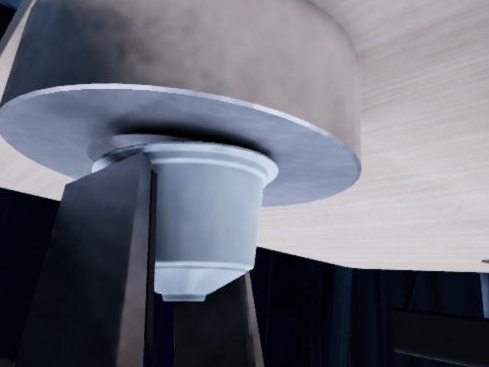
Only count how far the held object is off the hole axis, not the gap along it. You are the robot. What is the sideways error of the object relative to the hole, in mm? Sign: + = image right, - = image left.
+2.7 mm
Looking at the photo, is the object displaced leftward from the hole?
No
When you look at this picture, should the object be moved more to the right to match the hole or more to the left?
left
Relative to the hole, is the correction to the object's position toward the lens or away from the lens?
Away from the lens
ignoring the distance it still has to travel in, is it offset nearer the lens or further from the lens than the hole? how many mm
nearer the lens, 13.6 mm
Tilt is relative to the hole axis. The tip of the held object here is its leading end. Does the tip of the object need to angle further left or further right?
Further right
